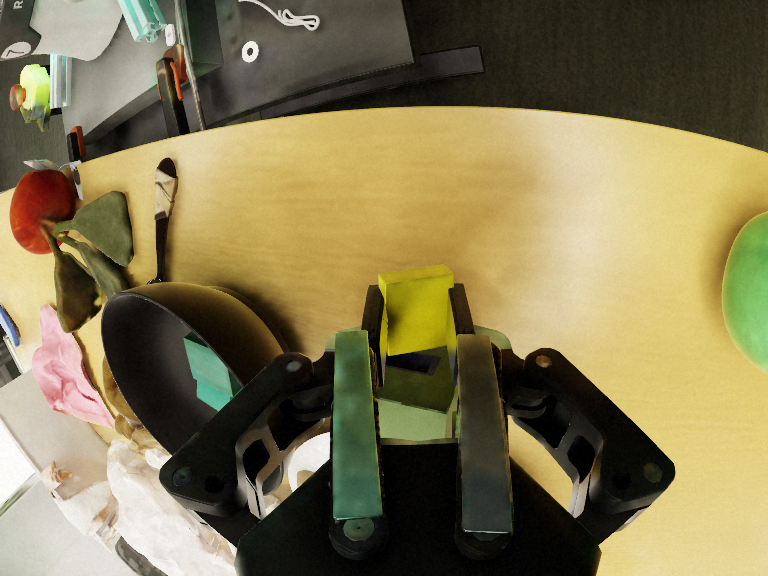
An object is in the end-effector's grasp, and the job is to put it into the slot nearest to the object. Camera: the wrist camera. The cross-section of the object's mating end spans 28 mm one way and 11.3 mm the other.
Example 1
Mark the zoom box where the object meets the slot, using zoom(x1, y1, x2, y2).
zoom(360, 230, 540, 410)
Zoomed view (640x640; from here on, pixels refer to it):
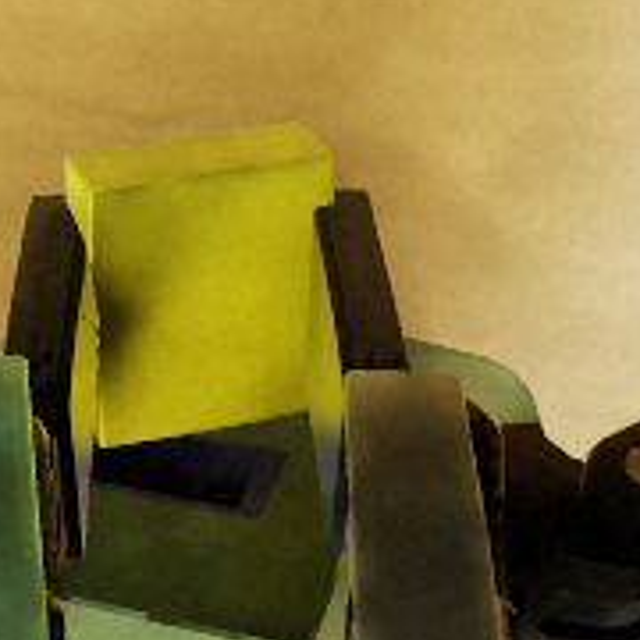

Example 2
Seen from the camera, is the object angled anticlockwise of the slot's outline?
Yes

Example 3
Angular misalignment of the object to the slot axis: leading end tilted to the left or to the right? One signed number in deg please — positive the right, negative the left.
+1

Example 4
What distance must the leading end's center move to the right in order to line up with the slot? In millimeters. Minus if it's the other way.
-7.2

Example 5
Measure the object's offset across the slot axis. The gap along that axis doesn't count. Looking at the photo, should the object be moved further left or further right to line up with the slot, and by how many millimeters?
Further left, 7.2 mm

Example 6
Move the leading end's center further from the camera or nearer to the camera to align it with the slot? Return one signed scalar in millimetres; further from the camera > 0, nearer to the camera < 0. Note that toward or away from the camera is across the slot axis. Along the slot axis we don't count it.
+7.3

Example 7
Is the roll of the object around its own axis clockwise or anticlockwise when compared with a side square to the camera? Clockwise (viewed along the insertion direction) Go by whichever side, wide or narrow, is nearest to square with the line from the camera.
Anticlockwise

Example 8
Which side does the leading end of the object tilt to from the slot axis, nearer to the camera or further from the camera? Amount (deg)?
1° nearer

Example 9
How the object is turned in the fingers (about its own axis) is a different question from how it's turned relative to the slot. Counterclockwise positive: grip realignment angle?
-17°

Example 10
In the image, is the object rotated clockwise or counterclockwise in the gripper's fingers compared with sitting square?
counterclockwise
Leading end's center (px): (200, 407)
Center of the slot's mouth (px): (142, 459)
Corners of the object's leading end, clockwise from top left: (77, 403), (290, 366), (324, 410), (99, 452)
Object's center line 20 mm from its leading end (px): (199, 257)
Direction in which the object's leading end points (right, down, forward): [0.04, 0.92, 0.40]
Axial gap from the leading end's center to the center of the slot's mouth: 12.9 mm
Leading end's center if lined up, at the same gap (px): (141, 375)
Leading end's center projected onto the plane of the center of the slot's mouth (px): (198, 493)
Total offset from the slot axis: 10.2 mm
